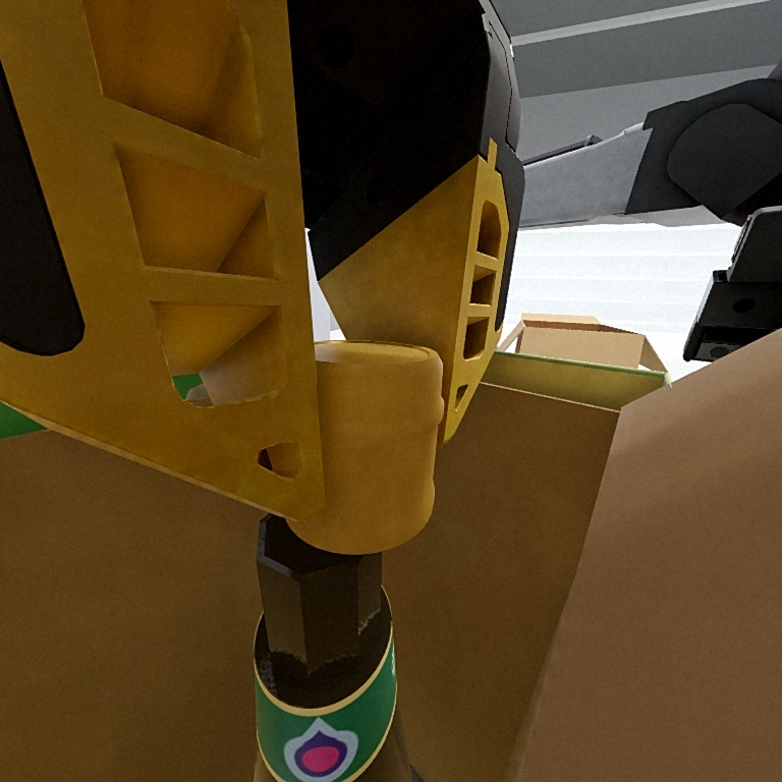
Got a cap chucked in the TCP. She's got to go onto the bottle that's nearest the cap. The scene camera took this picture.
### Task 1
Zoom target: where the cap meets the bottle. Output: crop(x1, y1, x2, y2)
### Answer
crop(140, 280, 570, 710)
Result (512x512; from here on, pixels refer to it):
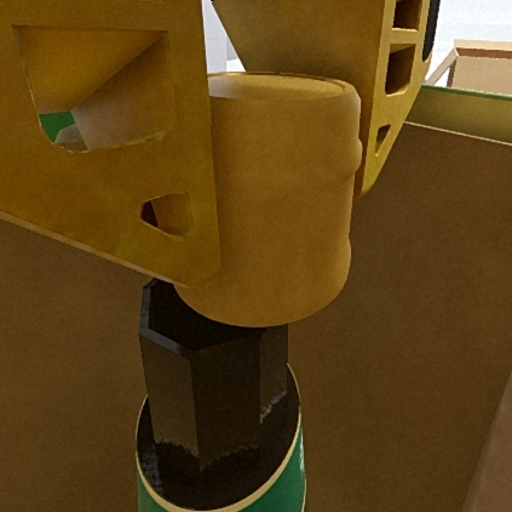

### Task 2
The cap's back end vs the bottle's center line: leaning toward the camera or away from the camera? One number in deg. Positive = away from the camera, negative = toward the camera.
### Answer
+1

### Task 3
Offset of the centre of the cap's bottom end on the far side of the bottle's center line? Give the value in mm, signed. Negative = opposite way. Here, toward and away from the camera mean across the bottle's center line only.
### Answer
+1.1

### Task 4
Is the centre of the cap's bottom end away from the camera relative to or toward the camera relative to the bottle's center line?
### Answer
away

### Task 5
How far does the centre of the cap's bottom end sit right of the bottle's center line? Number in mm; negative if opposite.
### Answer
+9.2

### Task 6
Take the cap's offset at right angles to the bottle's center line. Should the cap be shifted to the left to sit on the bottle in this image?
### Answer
Yes

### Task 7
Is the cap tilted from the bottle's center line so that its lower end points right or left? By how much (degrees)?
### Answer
left, 1°
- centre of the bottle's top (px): (215, 289)
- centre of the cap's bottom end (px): (262, 255)
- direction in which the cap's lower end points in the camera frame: [-0.04, 0.96, 0.29]
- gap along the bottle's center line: 6.1 mm
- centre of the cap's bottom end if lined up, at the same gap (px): (214, 263)
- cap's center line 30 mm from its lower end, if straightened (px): (263, 106)
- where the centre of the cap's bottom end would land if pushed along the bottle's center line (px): (262, 280)
